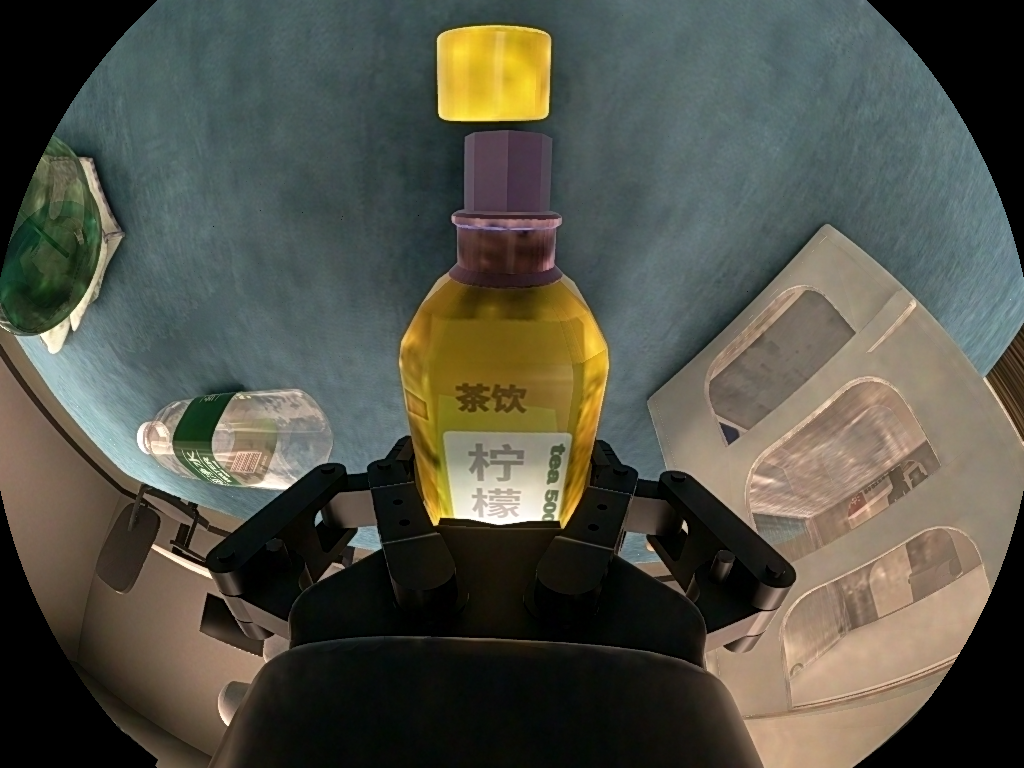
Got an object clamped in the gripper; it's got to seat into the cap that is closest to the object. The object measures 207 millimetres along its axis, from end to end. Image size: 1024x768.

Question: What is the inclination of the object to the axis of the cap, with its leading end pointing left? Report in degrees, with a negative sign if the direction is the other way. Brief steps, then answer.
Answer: Leading end at (508, 135)
50 mm back along its center line: (505, 299)
If it were straight, that would be at (506, 282)
The difference has a component of 2.0 px left
At about 3.05 px/mm, that's 2.0 / 3.05 = 0.7 mm
Its tail end leans asin(0.7 / 50) = 1° that way, so its leading end points right
Final answer: -1

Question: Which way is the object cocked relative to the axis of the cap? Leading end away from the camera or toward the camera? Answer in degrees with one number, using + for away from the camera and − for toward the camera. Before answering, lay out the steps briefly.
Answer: Leading end at (508, 135)
50 mm back along its center line: (505, 299)
If it were straight, that would be at (506, 282)
The difference has a component of 21.4 px toward the camera
At about 1.62 px/mm, that's 21.4 / 1.62 = 13.2 mm
Its tail end leans asin(13.2 / 50) = 15° that way, so its leading end points away from the camera
Final answer: 15
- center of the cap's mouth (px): (493, 116)
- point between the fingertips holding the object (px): (503, 450)
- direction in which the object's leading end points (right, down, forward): [0.02, -0.85, -0.53]
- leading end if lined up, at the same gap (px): (493, 136)
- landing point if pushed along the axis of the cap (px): (508, 116)
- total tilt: 15°
